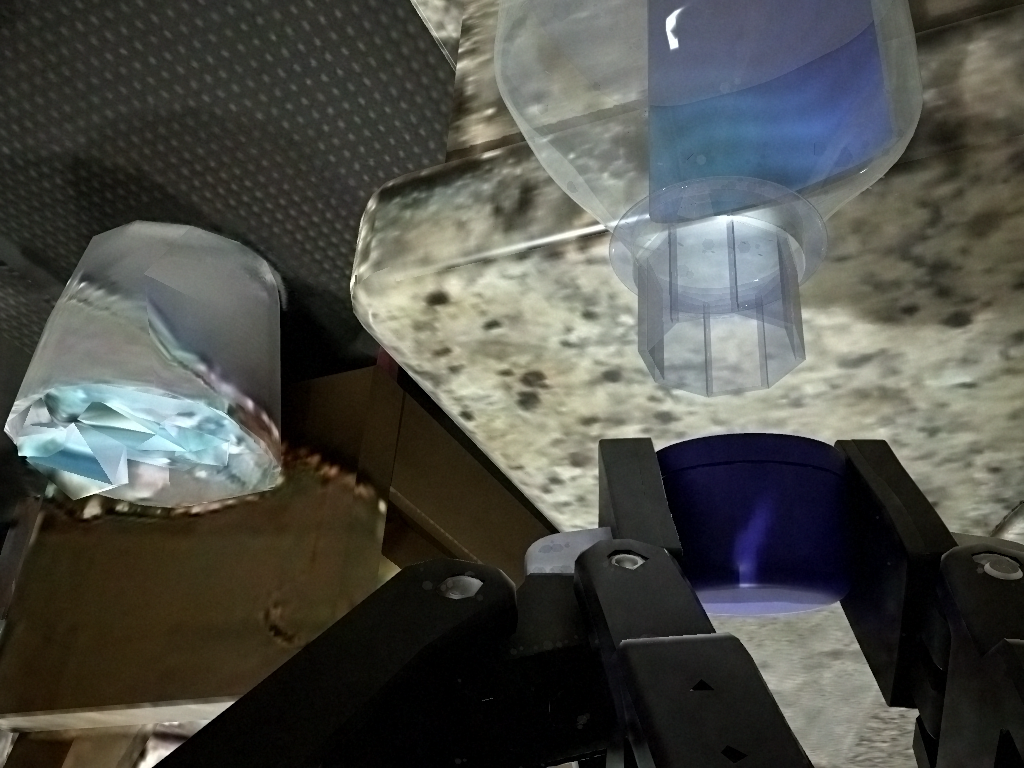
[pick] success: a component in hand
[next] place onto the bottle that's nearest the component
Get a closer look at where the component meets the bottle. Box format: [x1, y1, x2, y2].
[470, 130, 1010, 670]
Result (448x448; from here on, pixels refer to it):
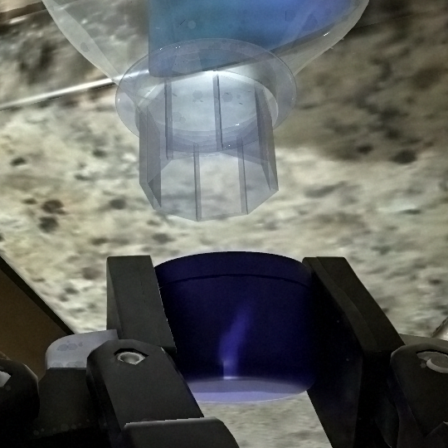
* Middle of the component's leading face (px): x=226, y=276
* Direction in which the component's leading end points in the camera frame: [0.03, -0.93, 0.36]
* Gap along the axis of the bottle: 10 mm

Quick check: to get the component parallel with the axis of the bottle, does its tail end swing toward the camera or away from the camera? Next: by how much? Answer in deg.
Toward, 10°

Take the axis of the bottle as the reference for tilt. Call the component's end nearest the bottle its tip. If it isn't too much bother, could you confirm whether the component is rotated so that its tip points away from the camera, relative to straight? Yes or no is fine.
No

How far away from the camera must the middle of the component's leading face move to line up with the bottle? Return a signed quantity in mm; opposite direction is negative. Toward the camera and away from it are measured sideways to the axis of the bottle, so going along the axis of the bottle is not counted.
-14

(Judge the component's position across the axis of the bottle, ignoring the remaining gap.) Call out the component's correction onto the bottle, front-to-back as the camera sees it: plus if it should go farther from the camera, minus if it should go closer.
-14 mm
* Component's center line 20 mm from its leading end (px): x=232, y=388
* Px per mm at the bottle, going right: 5.9
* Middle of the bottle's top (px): x=208, y=186
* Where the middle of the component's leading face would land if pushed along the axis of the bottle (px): x=223, y=227
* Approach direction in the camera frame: [0.06, -0.85, 0.52]
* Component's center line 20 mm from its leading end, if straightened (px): x=232, y=382
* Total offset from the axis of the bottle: 14 mm
